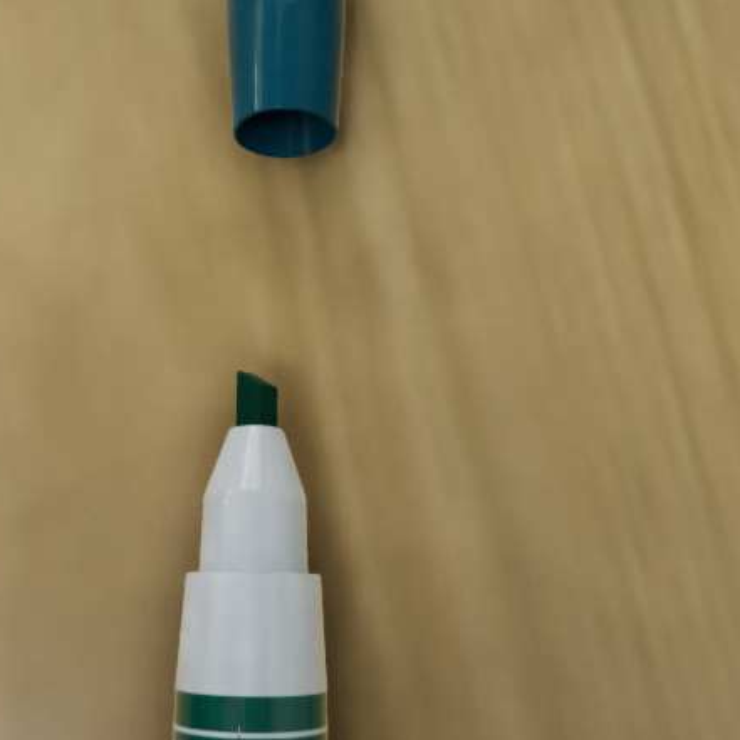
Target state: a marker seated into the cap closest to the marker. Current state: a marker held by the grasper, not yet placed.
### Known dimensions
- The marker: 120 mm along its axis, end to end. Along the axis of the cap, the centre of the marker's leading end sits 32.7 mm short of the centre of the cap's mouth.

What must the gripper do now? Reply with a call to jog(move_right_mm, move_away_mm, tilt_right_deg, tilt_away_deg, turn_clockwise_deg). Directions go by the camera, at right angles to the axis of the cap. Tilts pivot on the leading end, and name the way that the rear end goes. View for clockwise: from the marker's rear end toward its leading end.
jog(4.0, 3.5, 1, 1, 0)
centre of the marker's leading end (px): (252, 370)
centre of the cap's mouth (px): (285, 134)
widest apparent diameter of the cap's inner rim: 99 px
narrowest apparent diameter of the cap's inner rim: 48 px
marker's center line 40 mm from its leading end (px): (245, 712)
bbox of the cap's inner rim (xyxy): [236, 109, 334, 156]
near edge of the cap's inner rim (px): (286, 109)
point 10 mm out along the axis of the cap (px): (285, 206)
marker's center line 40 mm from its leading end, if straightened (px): (250, 711)
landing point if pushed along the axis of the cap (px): (254, 120)
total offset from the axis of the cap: 5.3 mm
